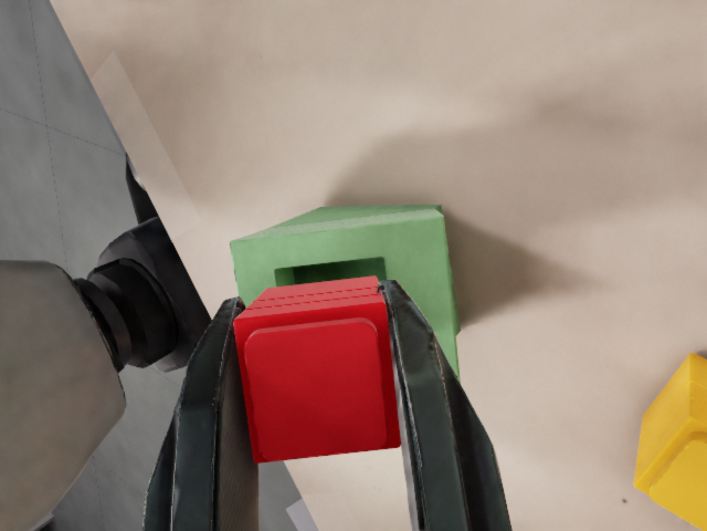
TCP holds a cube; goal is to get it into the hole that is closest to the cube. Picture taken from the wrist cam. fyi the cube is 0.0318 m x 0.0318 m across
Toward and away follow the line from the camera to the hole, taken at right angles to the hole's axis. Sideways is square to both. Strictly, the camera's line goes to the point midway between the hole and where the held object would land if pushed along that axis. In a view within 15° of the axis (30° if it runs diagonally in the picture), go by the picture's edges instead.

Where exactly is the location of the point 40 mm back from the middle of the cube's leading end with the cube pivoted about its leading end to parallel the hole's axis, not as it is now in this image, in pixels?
[299, 394]
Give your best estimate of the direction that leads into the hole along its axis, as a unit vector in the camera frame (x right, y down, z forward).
[0.09, -0.16, 0.98]
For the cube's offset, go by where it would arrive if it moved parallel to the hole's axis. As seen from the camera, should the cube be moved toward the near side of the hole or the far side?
near
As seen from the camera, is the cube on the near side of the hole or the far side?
far
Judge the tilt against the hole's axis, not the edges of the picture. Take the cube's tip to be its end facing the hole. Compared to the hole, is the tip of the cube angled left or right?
Left.
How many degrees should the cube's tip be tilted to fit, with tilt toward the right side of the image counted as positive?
4°
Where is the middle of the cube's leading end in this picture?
[327, 337]
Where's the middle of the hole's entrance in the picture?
[335, 317]
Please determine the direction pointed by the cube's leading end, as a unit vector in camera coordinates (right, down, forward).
[0.00, -0.12, 0.99]
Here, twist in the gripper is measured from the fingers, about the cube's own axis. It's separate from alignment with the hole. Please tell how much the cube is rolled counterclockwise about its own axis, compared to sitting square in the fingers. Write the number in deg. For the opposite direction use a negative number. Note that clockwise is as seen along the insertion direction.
0
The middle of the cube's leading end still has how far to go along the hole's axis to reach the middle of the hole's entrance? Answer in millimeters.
15.9 mm
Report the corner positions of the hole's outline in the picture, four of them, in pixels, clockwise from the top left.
[273, 268], [384, 256], [396, 364], [289, 374]
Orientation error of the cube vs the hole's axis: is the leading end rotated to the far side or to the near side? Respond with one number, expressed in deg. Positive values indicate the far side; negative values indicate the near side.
4
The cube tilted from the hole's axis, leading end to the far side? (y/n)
Yes
